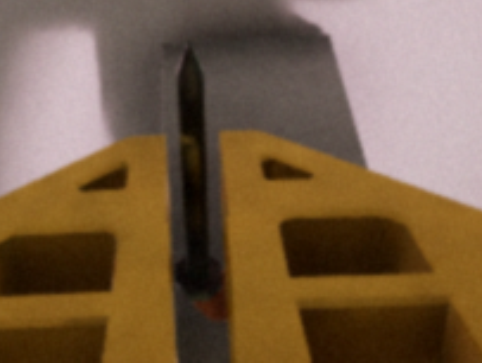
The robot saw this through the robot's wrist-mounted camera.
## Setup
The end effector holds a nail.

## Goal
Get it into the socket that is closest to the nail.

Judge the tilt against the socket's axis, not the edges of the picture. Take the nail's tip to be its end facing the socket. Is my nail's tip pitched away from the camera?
No.

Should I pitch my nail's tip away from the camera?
Yes.

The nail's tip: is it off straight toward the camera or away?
Toward, by 4°.

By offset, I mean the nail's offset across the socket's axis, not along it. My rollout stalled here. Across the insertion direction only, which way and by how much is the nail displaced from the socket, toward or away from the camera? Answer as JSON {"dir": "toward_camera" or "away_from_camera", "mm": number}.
{"dir": "toward_camera", "mm": 2}

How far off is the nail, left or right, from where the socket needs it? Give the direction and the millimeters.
3 mm left

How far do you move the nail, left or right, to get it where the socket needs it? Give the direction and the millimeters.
3 mm right
